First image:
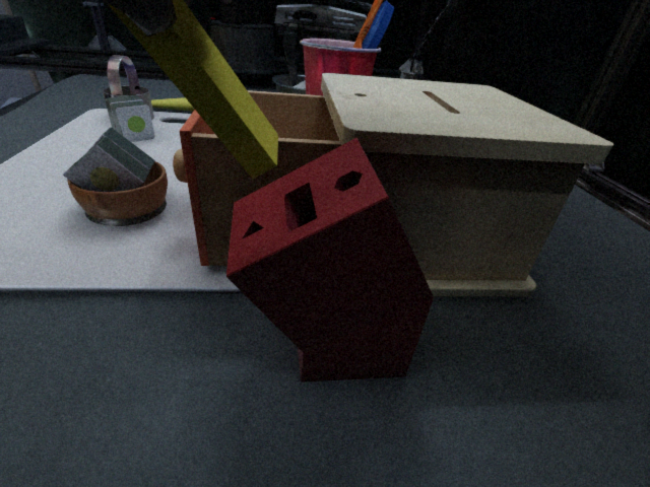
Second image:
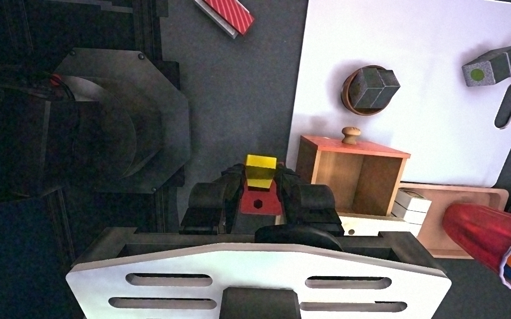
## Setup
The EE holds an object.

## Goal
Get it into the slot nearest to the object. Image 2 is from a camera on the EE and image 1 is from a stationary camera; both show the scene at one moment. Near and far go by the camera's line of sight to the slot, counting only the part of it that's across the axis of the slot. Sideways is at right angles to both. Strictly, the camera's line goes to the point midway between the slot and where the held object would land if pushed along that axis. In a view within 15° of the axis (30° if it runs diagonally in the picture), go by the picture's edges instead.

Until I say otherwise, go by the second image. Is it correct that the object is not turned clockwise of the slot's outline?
No
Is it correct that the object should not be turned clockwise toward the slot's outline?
Yes
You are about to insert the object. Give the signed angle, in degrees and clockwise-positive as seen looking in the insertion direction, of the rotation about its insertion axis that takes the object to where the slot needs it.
-4°
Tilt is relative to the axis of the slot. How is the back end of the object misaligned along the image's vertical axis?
Tilted up
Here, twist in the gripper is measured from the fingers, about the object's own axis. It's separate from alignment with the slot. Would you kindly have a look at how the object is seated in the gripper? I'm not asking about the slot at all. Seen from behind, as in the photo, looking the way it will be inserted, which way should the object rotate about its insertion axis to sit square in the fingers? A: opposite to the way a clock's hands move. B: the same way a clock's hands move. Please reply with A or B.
A
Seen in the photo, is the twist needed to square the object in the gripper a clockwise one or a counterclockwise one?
It's a counterclockwise twist.
